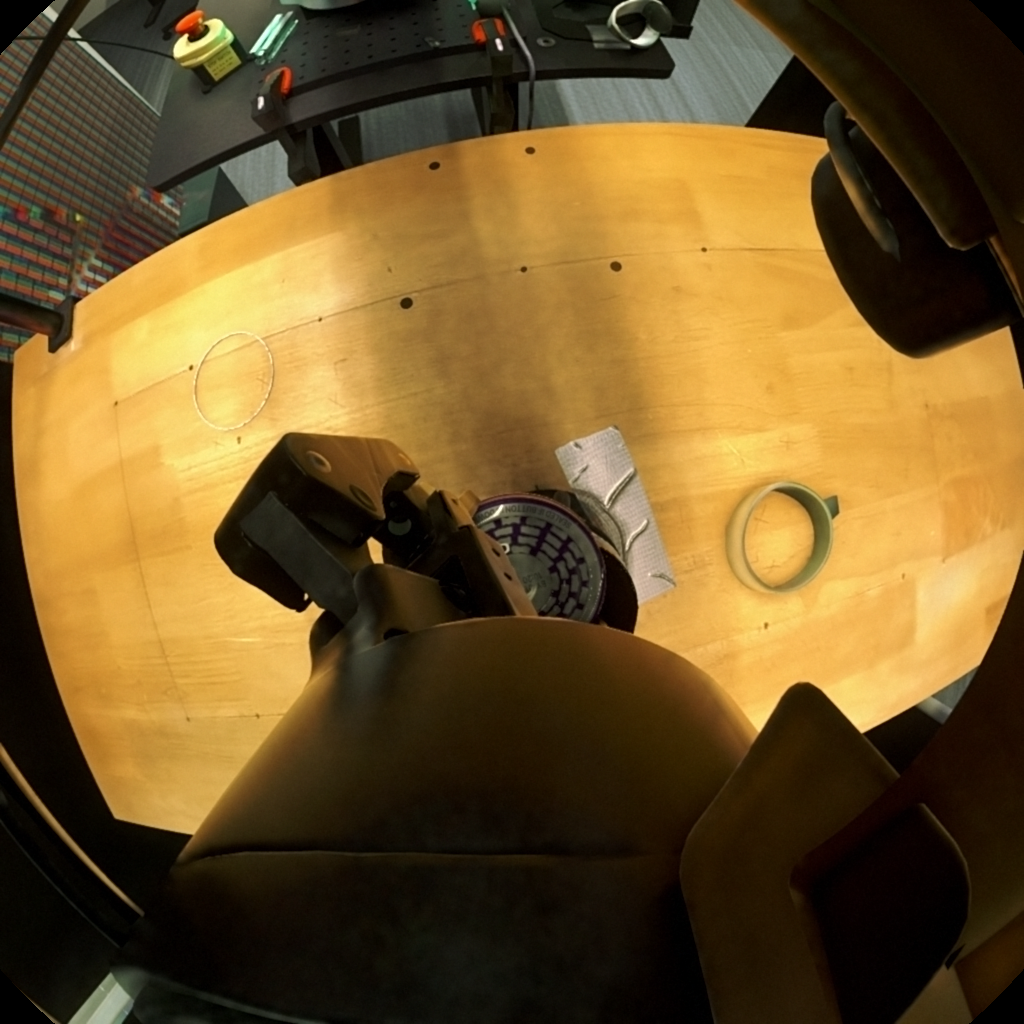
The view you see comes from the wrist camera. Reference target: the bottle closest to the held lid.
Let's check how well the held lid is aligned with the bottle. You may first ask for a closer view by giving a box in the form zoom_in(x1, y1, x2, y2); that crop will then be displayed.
zoom_in(240, 310, 710, 780)
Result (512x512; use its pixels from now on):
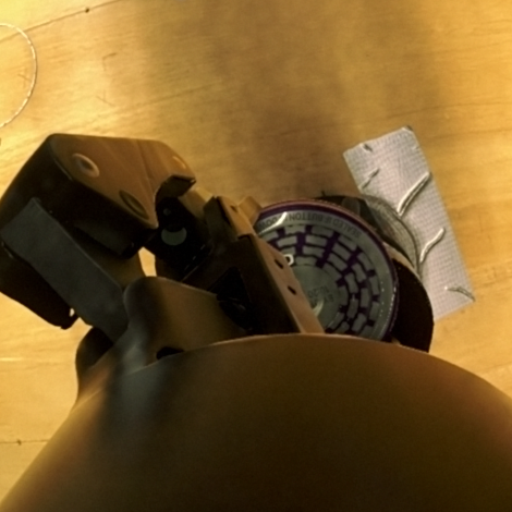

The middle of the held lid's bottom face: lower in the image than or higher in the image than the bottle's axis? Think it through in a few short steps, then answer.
Leading end at (302, 293), bottle at (358, 334)
Gap along the axis ≈ 13.8 mm
Pushed straight on, it lands at (302, 286)
Its miss has a component of 48.4 px up in the image
Scale that way ≈ 2.54 px/mm
Offset = 48.4 / 2.54 = 19.1 mm
Answer: higher

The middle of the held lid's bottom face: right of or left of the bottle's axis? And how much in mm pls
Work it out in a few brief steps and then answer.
Leading end at (302, 293), bottle at (358, 334)
Gap along the axis ≈ 13.8 mm
Pushed straight on, it lands at (302, 286)
Its miss has a component of 56.8 px left
Scale that way ≈ 2.61 px/mm
Offset = 56.8 / 2.61 = 21.8 mm
Answer: left, 21.8 mm

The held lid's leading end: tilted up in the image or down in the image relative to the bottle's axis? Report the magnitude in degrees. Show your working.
Leading end at (302, 293)
10 mm back along its center line: (303, 302)
If it were straight, that would be at (302, 299)
The difference has a component of 3.1 px down in the image
At about 2.92 px/mm, that's 3.1 / 2.92 = 1.1 mm
Its rear end leans asin(1.1 / 10) = 6° that way, so its leading end points up in the image
Answer: up, 6 degrees

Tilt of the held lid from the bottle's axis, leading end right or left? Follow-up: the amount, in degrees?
left, 2 degrees

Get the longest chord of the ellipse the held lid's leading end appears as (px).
189 px

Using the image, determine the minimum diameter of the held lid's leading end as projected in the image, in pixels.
179 px

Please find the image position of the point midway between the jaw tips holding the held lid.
(305, 285)

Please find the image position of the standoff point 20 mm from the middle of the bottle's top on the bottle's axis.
(364, 350)

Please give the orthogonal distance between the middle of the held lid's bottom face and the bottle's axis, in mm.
28.9 mm
